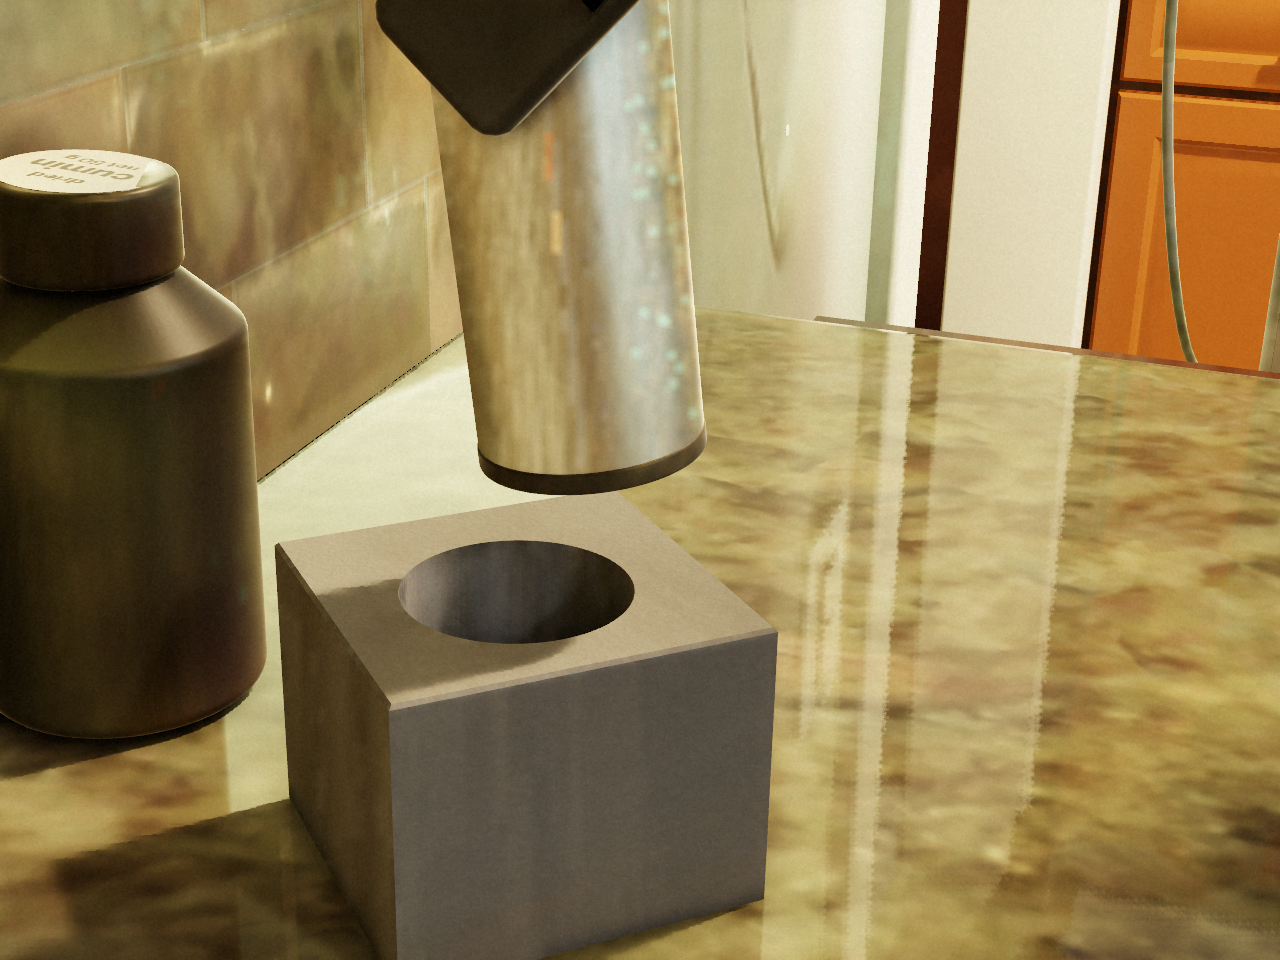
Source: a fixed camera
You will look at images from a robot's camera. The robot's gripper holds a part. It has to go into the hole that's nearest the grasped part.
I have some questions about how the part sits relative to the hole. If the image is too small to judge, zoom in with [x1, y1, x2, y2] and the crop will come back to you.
[40, 0, 780, 740]
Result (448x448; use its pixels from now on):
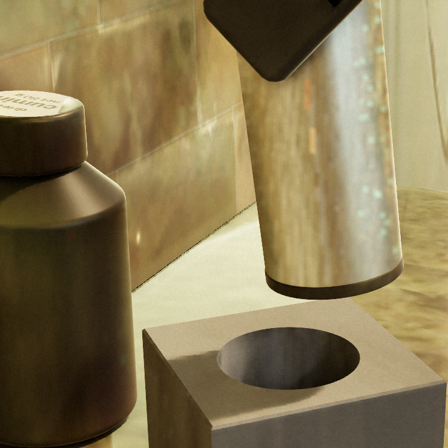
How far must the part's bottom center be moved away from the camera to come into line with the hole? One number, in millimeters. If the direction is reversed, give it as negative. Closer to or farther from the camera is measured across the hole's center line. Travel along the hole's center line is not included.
0
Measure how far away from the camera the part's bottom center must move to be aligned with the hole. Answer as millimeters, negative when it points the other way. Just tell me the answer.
0
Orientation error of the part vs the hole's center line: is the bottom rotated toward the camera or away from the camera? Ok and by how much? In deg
toward, 1°
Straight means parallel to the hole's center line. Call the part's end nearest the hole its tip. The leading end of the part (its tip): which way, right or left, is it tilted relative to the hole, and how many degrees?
Right, 7°
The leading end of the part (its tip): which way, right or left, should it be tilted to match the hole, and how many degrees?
Left, 7°
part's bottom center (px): (334, 273)
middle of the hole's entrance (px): (288, 356)
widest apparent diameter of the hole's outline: 143 px
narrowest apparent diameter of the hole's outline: 62 px
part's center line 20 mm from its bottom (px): (325, 187)
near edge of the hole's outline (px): (287, 389)
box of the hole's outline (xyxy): [216, 327, 359, 389]
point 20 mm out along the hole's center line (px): (288, 275)
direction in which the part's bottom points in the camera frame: [0.10, 0.92, 0.38]
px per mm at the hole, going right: 4.4
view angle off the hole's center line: 64°
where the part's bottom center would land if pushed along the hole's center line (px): (334, 355)
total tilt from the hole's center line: 7°
